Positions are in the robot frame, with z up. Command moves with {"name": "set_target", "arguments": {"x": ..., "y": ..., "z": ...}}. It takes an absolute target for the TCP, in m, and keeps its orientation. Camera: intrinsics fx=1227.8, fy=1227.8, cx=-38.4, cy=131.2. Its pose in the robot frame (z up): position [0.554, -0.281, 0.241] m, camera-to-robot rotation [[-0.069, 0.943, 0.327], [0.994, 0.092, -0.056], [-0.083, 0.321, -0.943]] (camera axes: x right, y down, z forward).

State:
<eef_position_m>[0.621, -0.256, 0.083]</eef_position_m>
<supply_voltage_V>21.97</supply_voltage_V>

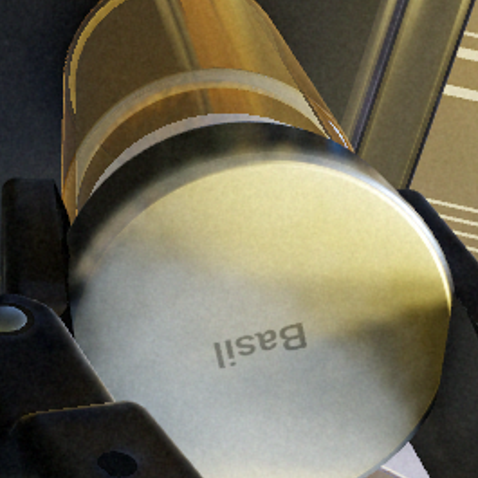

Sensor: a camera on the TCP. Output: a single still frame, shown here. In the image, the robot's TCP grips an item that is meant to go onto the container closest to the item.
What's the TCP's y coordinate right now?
-0.256

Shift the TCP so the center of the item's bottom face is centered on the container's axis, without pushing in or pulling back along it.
{"name": "set_target", "arguments": {"x": 0.623, "y": -0.255, "z": 0.083}}
